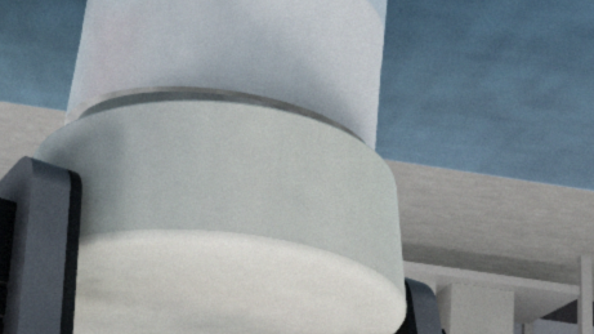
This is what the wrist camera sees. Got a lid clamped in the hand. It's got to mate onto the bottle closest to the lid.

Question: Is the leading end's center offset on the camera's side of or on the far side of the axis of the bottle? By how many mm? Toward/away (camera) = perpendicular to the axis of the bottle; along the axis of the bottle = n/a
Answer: 7.5 mm to the camera's side

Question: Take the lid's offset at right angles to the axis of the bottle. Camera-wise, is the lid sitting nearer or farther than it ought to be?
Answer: nearer

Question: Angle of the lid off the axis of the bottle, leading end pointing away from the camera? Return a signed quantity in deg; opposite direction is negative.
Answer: 7

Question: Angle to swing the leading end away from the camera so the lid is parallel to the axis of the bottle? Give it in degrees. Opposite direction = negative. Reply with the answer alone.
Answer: -7

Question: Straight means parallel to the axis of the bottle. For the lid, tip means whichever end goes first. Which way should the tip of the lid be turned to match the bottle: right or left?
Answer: Right
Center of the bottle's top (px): [216, 151]
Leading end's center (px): [210, 189]
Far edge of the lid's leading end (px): [202, 254]
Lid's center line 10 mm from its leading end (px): [206, 253]
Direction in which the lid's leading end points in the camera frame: [0.08, -0.88, 0.47]
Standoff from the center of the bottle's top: 8.7 mm
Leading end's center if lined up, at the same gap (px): [209, 204]
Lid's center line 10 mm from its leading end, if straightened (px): [201, 255]
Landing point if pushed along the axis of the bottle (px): [217, 134]
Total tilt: 8 degrees
